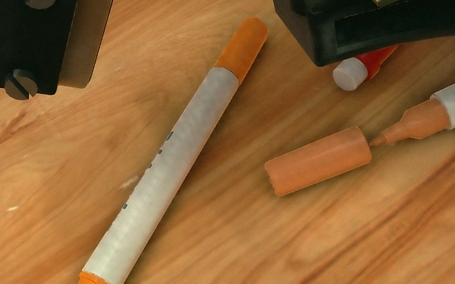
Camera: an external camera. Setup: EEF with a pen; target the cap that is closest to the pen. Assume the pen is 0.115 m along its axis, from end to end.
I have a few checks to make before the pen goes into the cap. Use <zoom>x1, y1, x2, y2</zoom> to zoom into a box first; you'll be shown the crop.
<zoom>305, 80, 455, 230</zoom>
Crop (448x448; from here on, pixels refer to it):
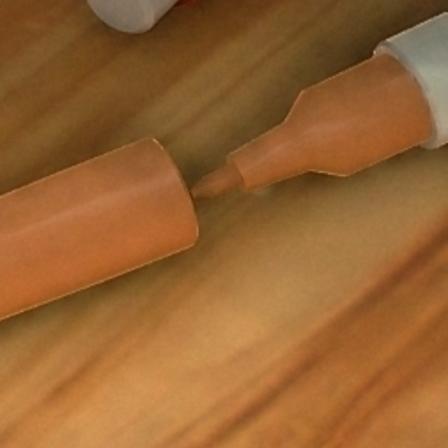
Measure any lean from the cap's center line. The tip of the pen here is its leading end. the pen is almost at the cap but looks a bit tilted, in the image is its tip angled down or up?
its tip is angled down.
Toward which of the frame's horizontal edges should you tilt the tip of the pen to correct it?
Toward the top edge
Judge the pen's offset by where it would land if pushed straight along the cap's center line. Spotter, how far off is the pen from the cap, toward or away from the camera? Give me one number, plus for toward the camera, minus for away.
-2 mm
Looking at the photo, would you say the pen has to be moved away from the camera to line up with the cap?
No
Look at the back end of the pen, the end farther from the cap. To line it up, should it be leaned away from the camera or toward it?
Away
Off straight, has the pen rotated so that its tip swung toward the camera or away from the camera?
Away from the camera
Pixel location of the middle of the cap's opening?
(171, 190)
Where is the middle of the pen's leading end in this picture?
(192, 194)
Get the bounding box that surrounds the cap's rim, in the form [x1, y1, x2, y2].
[147, 143, 196, 238]
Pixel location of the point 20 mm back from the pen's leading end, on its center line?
(368, 113)
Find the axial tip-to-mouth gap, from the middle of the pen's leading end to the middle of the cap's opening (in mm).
2 mm
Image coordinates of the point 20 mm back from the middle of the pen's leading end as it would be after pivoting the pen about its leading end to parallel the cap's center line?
(367, 125)
